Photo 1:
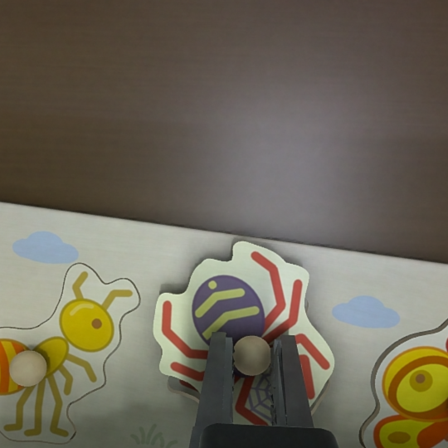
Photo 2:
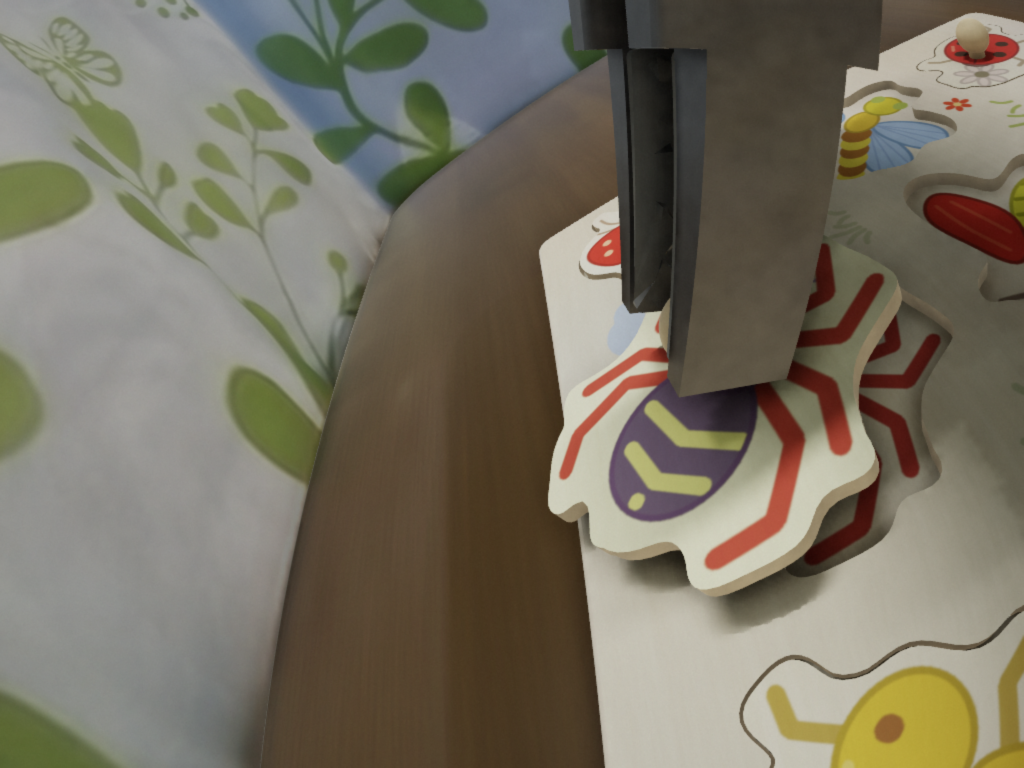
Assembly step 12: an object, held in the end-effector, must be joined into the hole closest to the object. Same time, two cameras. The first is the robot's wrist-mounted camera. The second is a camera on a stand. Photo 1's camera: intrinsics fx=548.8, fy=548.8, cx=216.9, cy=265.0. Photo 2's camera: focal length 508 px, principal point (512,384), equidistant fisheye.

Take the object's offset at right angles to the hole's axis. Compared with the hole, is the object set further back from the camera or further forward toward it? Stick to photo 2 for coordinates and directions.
Further forward

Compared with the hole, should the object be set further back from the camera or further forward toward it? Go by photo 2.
Further back

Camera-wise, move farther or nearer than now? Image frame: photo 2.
Farther

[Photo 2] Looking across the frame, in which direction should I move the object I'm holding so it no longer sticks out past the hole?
To the right.

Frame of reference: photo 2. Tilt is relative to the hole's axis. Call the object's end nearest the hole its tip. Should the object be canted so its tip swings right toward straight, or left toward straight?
Left

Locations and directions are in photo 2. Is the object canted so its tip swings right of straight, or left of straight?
Right

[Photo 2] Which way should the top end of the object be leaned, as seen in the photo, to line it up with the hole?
Right
